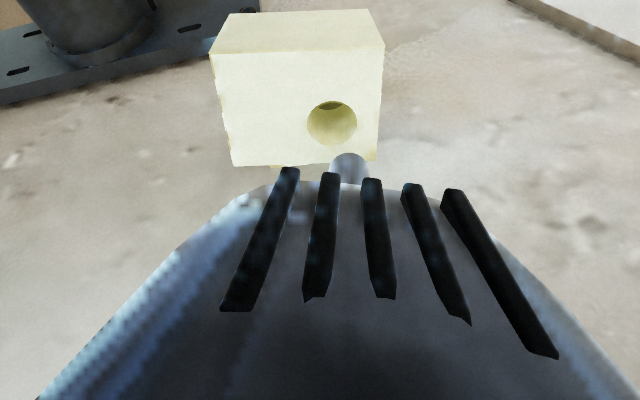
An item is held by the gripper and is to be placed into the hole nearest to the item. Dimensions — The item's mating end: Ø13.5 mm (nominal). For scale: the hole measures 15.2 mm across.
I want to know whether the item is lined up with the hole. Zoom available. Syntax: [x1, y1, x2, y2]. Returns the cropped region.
[220, 50, 460, 290]
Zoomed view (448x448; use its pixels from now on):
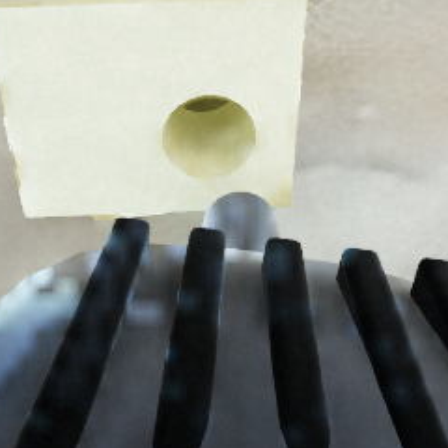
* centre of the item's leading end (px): [240, 224]
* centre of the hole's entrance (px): [208, 138]
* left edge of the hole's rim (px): [162, 145]
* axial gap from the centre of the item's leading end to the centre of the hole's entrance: 10.2 mm
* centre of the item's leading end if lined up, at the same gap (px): [212, 172]
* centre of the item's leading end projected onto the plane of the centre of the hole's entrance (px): [235, 189]
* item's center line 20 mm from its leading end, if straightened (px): [253, 310]

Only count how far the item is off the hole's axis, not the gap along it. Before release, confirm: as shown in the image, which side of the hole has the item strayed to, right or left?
Right

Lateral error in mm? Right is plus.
3.2 mm

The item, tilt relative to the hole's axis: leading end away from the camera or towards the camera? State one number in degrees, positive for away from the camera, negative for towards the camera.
14

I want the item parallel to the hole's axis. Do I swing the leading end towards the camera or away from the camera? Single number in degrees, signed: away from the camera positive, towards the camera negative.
-14

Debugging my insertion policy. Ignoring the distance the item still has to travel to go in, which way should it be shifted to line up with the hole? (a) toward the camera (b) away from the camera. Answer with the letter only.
a

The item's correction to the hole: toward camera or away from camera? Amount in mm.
Toward camera, 10.3 mm.

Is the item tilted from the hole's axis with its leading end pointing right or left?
right

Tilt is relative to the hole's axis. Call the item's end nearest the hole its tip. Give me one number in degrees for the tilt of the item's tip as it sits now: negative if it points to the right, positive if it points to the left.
-4°
